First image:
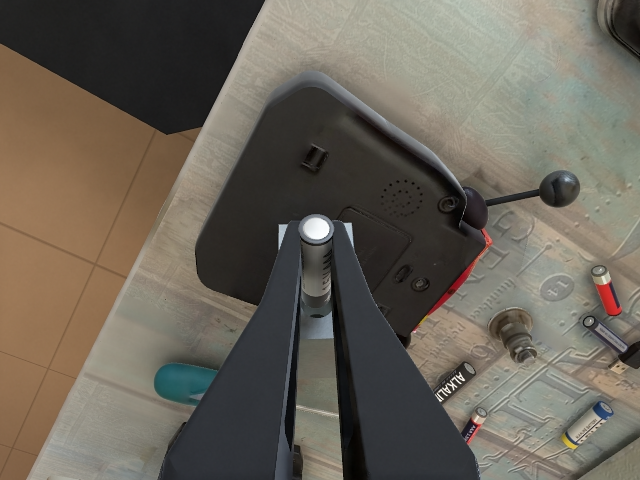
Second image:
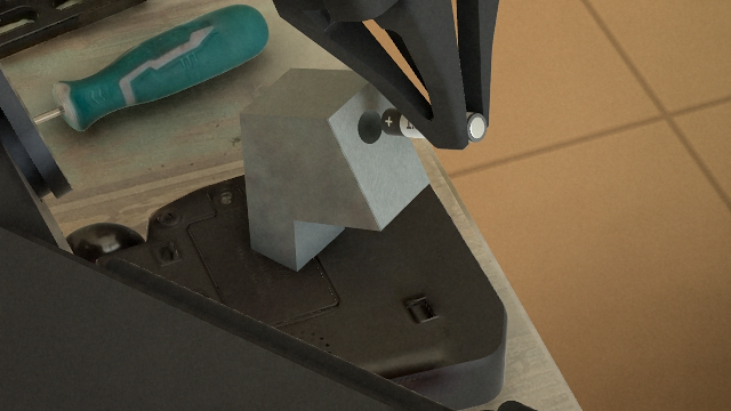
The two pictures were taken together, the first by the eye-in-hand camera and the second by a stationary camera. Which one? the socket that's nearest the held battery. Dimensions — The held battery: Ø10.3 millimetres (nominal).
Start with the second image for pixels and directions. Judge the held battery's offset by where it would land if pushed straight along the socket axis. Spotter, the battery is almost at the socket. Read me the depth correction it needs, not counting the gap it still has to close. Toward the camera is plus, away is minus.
-1 mm
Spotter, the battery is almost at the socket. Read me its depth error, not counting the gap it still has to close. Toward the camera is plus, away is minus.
+1 mm
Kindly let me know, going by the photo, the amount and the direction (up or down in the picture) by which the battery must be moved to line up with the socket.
Down, 2 mm
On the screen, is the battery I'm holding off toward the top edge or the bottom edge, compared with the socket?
top
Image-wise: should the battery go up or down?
Down
